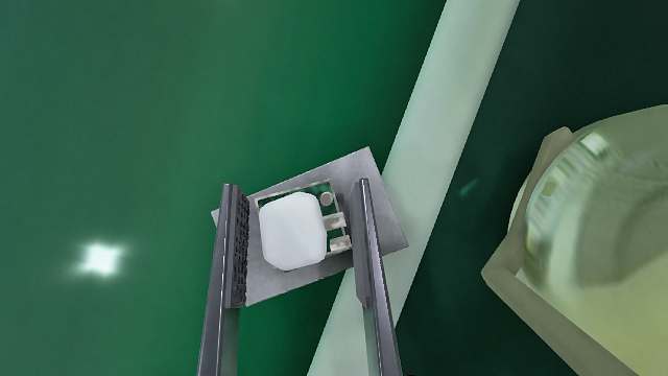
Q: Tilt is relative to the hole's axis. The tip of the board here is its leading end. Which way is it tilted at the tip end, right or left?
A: left
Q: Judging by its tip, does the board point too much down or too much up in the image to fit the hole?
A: up
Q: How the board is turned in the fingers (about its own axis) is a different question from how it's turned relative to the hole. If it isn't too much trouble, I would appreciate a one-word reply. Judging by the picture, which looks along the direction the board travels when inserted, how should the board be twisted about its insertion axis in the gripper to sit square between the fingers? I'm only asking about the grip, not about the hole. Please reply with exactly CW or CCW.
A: CW
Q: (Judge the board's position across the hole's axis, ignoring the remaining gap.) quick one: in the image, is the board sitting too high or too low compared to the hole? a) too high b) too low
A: a
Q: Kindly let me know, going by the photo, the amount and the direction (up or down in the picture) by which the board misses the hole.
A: Up, 3 mm
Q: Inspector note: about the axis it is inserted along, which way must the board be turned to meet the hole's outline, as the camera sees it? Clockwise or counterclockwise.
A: counterclockwise
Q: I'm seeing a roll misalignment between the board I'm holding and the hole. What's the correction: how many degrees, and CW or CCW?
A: 7° CCW
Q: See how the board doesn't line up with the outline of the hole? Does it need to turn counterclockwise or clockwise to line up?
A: counterclockwise
